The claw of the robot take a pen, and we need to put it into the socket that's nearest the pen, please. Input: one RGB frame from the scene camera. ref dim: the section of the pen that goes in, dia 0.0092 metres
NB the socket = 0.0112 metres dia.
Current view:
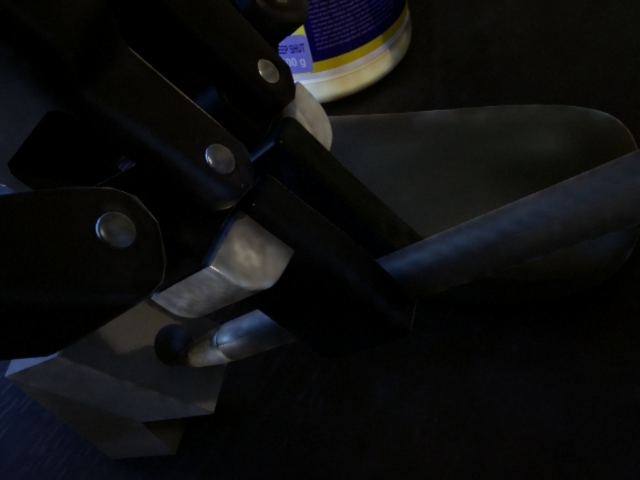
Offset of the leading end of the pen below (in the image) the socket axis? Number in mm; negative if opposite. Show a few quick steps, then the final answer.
Leading end at (184, 359), socket at (174, 345)
Gap along the axis ≈ 0.5 mm
Pushed straight in, it lands at (183, 359)
Its miss has a component of 16.2 px toward the bottom of the picture
Scale that way ≈ 3.87 px/mm
Offset = 16.2 / 3.87 = 4.2 mm
Answer: 4.2
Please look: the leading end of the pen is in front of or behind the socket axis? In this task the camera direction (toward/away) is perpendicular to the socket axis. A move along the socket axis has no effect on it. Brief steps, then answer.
Leading end at (184, 359), socket at (174, 345)
Gap along the axis ≈ 0.5 mm
Pushed straight in, it lands at (183, 359)
Its miss has a component of 5.9 px away from the viewer
Scale that way ≈ 3.48 px/mm
Offset = 5.9 / 3.48 = 1.7 mm
Answer: behind
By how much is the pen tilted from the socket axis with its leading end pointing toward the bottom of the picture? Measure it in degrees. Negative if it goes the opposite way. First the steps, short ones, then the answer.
Leading end at (184, 359)
50 mm back along its center line: (313, 310)
If it were straight, that would be at (308, 327)
The difference has a component of 14.5 px toward the top of the picture
At about 4.98 px/mm, that's 14.5 / 4.98 = 2.9 mm
Its rear end leans asin(2.9 / 50) = 3° that way, so its leading end points toward the bottom of the picture
Answer: 3
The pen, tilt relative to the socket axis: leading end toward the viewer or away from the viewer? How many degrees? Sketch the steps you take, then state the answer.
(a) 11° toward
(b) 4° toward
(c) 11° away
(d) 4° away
If it were straight, the pen would be seen about 29° from end-on
It's seen about 33° from end-on
Its rear end leans 33 - 29 = 4° away from the viewer, so its leading end points toward the viewer
Answer: b
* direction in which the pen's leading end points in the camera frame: [-0.68, 0.33, 0.66]
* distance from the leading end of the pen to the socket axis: 4.5 mm
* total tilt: 5°
